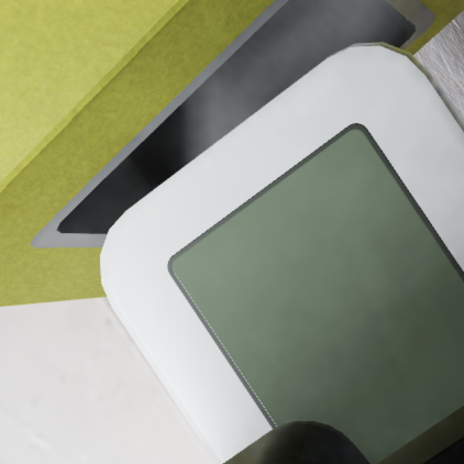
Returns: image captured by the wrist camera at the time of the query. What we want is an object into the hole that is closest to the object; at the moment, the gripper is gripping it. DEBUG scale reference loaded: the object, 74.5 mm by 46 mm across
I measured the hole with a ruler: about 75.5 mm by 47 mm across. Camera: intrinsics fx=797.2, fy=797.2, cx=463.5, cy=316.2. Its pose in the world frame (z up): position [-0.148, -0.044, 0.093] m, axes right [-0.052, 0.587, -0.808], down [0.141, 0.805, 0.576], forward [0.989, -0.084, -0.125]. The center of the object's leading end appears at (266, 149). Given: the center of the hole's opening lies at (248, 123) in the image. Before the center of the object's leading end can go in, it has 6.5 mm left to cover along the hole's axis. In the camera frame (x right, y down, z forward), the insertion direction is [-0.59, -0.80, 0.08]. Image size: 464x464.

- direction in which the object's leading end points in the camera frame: [-0.56, -0.83, 0.01]
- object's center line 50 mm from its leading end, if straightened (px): (405, 342)
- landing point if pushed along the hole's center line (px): (248, 125)

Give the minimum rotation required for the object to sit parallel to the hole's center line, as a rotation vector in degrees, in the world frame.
[-2, 0, 4]

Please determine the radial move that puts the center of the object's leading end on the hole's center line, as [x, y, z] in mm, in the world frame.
[-0.8, 0.0, -0.1]

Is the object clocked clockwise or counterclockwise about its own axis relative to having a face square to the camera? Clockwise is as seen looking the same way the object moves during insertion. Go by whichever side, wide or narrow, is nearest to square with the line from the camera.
counterclockwise

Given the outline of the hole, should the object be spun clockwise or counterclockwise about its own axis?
counterclockwise

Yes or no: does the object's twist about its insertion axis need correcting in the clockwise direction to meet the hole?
No

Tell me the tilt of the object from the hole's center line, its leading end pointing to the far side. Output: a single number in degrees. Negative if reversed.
-4

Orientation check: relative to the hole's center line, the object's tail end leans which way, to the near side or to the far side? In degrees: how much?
far side, 4°

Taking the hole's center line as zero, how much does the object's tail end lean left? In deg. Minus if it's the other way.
2

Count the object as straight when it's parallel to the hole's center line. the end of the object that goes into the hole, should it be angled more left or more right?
left
